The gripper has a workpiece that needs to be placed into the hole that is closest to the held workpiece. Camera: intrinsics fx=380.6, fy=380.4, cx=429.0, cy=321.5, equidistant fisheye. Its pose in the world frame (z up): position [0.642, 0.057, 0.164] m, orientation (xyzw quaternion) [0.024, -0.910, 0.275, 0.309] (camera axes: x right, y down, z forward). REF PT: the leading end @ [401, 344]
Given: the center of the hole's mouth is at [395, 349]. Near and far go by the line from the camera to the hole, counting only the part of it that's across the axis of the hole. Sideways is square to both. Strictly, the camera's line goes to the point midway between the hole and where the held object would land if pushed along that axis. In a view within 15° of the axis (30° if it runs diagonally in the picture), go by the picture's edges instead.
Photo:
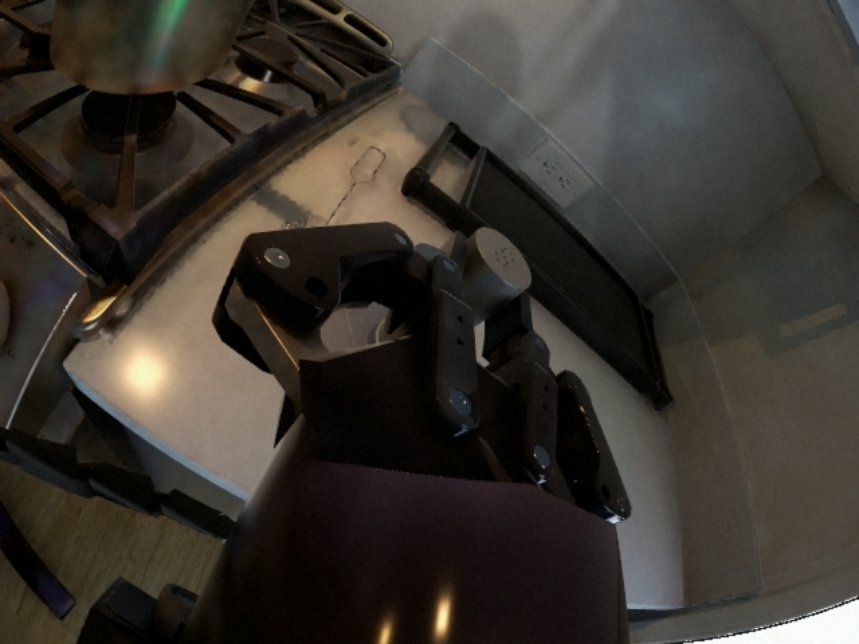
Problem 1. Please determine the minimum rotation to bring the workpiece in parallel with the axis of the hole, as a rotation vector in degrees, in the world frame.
[-1, 1, 0]
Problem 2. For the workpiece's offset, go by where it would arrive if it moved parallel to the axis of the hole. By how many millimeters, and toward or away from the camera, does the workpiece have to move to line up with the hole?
3.2 mm away from the camera.
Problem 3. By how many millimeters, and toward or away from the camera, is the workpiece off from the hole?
3.2 mm toward the camera.
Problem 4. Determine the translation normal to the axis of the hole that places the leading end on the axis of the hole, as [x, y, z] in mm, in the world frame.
[-2.1, -2.4, 0.0]
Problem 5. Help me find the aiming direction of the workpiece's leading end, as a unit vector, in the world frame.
[0.01, 0.01, -1.00]
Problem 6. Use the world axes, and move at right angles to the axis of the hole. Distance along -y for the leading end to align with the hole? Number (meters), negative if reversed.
0.0024
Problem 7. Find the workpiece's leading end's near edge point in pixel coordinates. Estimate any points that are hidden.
[384, 359]
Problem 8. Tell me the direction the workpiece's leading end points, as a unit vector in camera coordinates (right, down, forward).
[-0.58, 0.49, 0.65]
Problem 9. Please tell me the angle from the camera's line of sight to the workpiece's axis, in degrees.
44.3
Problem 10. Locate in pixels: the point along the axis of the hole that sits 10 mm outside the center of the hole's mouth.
[404, 341]
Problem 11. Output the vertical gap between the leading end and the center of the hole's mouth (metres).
0.0095
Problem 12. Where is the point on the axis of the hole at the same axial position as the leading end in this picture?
[404, 341]
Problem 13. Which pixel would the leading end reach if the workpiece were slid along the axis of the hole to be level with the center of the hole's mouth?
[392, 352]
